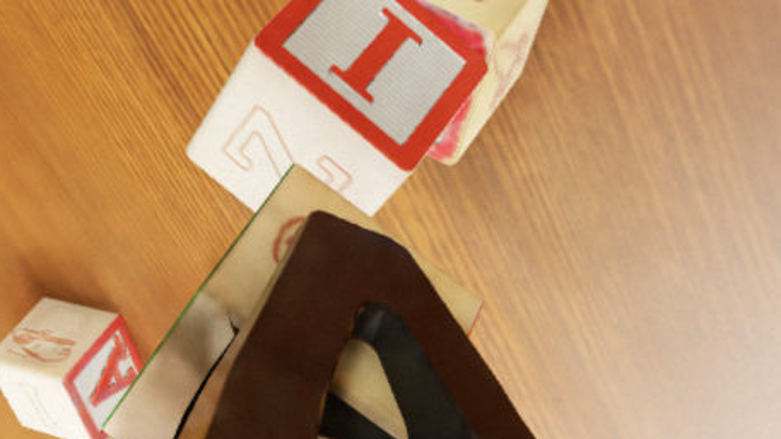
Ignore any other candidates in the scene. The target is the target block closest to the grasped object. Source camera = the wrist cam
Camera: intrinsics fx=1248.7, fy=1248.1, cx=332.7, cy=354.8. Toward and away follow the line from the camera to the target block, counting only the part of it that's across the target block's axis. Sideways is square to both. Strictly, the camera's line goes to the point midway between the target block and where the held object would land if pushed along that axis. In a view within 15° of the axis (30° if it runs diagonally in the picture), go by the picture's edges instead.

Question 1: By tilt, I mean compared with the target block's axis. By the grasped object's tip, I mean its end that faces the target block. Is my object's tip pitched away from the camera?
Yes.
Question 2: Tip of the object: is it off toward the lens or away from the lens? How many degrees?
Away from the lens, 14°
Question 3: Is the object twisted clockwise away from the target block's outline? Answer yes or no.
No
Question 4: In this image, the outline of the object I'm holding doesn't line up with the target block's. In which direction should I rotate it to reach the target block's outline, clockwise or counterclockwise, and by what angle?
Clockwise, 2°.
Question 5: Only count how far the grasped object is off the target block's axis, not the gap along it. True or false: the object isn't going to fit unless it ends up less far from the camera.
False
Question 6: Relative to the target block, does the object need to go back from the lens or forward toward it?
Back from the lens, 12.7 mm.
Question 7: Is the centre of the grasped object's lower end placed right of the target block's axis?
yes
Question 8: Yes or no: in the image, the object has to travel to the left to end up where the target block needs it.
Yes
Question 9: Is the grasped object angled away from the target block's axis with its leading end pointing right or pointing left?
left
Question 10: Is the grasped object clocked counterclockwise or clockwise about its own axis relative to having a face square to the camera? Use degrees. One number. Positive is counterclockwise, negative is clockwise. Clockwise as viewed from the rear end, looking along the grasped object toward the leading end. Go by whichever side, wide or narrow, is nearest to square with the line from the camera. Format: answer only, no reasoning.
-7
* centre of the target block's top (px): (288, 164)
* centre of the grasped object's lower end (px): (335, 296)
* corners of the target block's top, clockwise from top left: (249, 41), (409, 175), (322, 270), (181, 154)
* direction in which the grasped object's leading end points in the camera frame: [0.33, -0.59, 0.74]
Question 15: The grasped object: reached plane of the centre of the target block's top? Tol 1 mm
no
